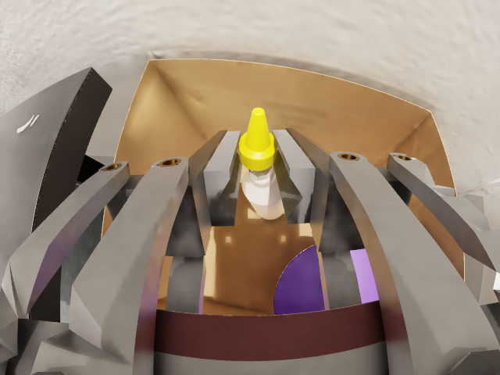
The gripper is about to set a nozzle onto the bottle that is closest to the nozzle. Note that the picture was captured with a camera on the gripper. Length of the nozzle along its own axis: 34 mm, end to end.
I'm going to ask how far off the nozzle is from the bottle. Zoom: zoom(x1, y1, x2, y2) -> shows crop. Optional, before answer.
zoom(220, 100, 320, 200)
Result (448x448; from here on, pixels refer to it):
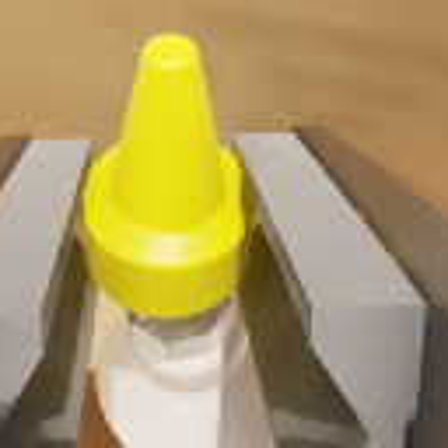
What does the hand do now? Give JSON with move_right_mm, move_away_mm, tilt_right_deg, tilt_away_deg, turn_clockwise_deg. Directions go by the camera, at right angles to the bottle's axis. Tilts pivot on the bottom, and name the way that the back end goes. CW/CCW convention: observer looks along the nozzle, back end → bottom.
{"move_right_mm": -0.2, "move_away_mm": 0.5, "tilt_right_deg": -10, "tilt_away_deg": -9, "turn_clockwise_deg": 0}
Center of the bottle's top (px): [176, 290]
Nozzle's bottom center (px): [166, 251]
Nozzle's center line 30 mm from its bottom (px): [170, 77]
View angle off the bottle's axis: 23°
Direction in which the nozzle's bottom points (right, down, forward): [0.02, 0.45, 0.89]
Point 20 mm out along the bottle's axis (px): [158, 227]
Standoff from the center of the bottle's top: 1.39 cm
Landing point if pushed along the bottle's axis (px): [178, 293]
